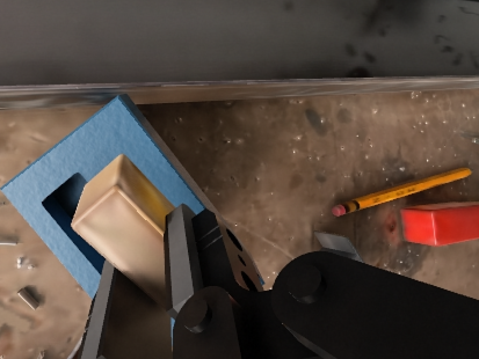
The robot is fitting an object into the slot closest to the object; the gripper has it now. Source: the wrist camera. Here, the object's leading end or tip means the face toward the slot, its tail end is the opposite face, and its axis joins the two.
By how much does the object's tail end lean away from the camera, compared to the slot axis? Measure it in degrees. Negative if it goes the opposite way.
11.1
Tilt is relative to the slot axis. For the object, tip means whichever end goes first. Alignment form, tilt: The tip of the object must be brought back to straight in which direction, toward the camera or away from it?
The tip must be brought back 11.1° away from the camera.
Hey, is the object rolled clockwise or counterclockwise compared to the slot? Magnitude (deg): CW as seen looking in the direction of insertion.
Counterclockwise, 2.5°
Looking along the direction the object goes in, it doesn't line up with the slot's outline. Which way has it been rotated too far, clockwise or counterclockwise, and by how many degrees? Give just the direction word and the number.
counterclockwise 2.5
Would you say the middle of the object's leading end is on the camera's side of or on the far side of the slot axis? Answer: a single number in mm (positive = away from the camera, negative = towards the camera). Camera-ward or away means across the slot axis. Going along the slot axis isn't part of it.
-23.4
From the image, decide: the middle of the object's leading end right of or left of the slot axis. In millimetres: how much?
Right, 19.2 mm
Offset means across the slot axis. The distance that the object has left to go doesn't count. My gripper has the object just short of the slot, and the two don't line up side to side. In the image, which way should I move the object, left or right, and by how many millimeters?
Left, 19.2 mm
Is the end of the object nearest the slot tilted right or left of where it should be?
left
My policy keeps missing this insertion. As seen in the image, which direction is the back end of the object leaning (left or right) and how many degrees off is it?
Right, 5.6 degrees
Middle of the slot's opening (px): (106, 245)
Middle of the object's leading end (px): (165, 231)
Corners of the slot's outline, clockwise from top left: (38, 201), (78, 171), (173, 288), (133, 316)
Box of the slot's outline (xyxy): [38, 171, 173, 316]
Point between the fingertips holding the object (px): (166, 267)
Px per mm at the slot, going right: 2.4
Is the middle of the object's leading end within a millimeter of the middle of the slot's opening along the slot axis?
No
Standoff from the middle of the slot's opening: 27.8 mm
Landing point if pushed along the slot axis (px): (165, 202)
